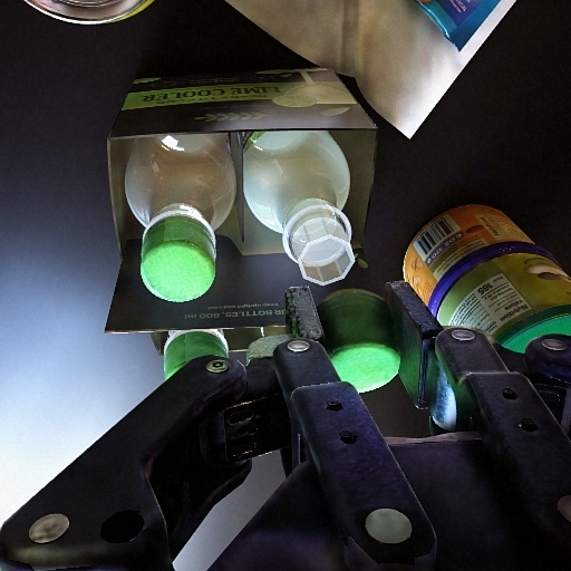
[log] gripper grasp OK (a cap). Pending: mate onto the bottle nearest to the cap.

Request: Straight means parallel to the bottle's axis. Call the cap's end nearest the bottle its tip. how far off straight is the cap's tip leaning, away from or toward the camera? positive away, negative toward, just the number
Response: -11°

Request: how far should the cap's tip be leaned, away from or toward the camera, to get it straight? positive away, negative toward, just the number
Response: +11°

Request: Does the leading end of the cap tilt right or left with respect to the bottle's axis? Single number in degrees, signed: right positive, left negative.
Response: 7

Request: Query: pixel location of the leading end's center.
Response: [348, 322]

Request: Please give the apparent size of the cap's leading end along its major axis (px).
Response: 86

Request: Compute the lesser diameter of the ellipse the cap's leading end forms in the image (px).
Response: 54

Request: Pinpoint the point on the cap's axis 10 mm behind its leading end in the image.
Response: [354, 348]

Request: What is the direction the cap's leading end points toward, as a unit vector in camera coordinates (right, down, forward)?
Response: [-0.08, -0.72, 0.69]

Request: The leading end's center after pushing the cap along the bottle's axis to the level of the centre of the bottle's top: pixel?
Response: [325, 260]

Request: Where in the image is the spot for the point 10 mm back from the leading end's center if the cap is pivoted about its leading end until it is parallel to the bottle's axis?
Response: [356, 343]

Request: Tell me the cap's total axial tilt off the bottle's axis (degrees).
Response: 13
